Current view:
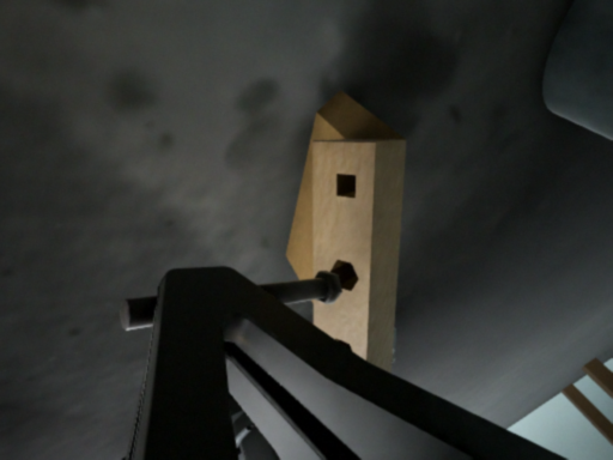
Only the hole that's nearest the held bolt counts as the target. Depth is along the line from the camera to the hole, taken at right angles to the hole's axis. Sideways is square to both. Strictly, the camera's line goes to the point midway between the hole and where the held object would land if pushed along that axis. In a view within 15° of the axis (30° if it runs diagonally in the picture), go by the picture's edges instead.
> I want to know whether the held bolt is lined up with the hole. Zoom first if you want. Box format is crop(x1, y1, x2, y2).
crop(260, 190, 420, 350)
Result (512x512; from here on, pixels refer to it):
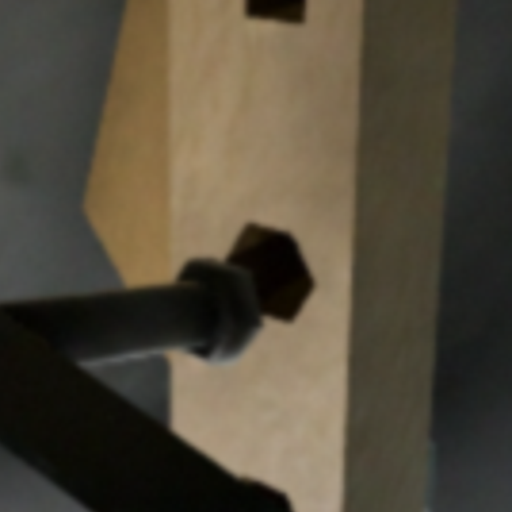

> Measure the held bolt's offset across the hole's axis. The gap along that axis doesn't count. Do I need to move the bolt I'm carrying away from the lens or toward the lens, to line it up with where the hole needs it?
I need to move it away from the lens.

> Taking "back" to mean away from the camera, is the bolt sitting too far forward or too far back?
too far forward

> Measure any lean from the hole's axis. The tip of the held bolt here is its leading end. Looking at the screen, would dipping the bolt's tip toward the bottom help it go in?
No
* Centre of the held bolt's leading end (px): (229, 308)
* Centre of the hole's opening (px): (269, 272)
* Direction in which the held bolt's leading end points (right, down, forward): [0.74, 0.02, 0.68]
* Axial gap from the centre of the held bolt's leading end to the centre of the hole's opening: 11.5 mm
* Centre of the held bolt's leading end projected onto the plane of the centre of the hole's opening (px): (300, 267)
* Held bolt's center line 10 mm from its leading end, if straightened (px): (156, 350)
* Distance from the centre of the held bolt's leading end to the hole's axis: 3.8 mm
